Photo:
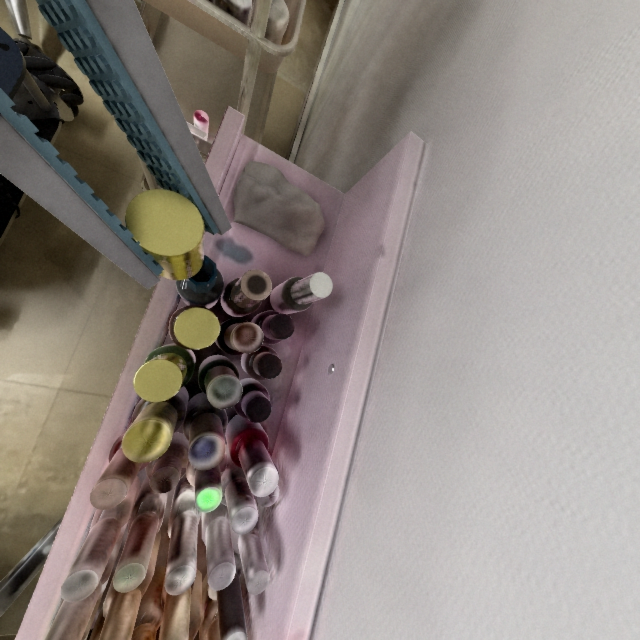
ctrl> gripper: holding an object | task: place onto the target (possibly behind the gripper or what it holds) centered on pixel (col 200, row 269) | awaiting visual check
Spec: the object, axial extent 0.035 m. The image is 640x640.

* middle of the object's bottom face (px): [176, 255]
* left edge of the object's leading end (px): [146, 252]
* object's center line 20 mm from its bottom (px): [171, 239]
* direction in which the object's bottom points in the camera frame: [-0.42, 0.06, 0.91]
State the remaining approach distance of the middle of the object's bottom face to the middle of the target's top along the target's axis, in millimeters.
Hard to tell from nearly end-on: probably 12 to 28 mm. A look from the side would help.
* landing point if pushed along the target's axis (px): [180, 267]
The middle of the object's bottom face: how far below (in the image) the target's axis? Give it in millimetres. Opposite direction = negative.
-0.1
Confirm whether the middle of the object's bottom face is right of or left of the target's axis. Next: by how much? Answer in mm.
9.4 mm left
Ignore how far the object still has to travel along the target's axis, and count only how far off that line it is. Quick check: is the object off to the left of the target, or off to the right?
It's off to the left.
